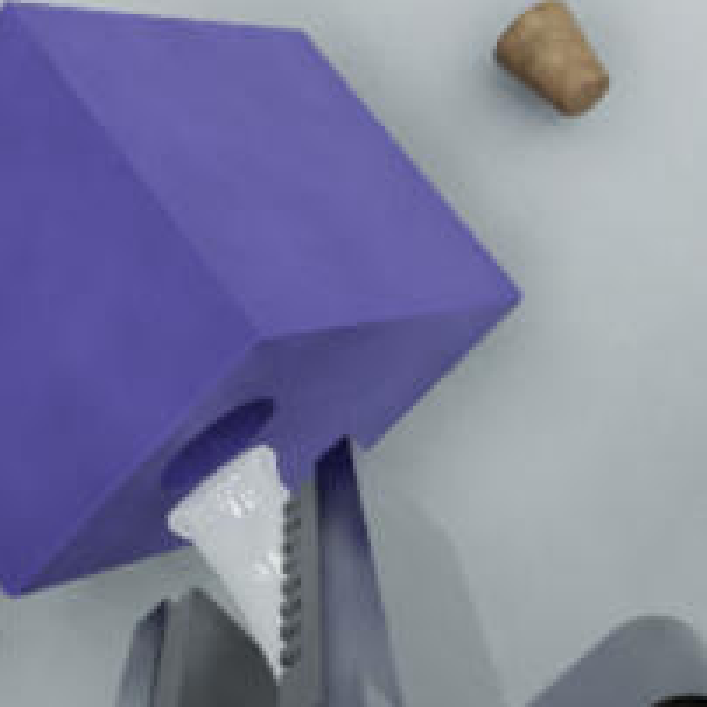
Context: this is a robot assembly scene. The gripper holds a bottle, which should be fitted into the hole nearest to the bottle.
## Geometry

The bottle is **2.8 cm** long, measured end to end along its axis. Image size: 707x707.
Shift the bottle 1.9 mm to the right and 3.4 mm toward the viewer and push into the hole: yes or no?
No. That move goes the wrong way. Swing the bottle's back end 7.0 deg toward the viewer, pivoting on its leading end. Shift the bottle 1.9 mm to the right and 3.4 mm away from the viewer. Then guide it straight in.
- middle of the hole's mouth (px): (217, 443)
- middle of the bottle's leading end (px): (215, 479)
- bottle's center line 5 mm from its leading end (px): (251, 529)
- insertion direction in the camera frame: [-0.58, -0.72, 0.37]
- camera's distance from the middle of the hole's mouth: 17.2 cm
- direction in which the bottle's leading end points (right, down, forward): [-0.60, -0.76, 0.26]
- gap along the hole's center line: 3.2 mm
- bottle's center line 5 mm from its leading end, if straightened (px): (251, 528)
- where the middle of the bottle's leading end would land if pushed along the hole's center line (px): (192, 448)
